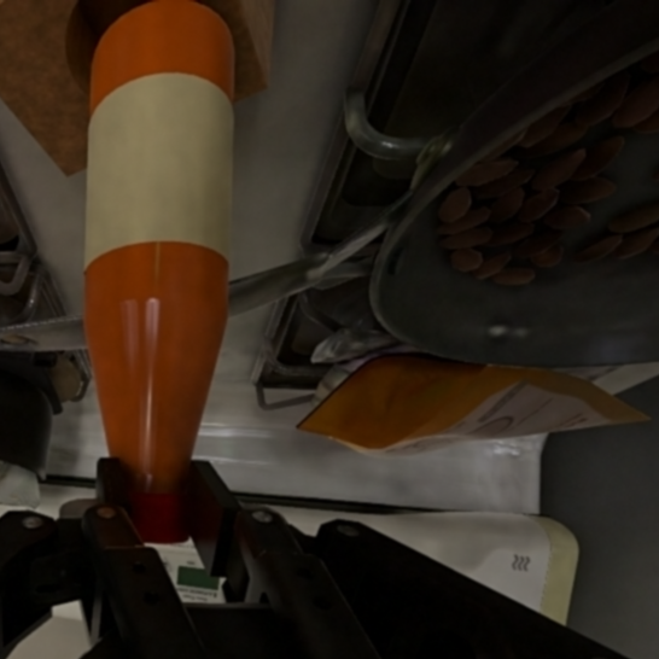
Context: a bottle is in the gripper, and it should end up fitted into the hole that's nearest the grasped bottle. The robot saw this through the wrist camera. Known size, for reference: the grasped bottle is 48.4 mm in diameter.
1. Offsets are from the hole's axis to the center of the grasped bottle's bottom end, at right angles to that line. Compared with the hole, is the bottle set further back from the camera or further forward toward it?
Further forward

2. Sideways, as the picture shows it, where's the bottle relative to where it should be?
Too far right

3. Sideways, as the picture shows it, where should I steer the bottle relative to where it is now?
Further left

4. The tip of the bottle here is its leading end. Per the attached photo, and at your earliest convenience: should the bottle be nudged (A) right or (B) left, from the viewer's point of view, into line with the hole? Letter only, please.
B

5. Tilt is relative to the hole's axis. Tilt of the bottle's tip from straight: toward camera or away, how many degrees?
Toward, 9°

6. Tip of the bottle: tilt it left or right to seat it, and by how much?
Right by 6°

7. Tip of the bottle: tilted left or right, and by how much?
Left by 6°

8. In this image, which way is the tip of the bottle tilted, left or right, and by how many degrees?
Left, 6 degrees
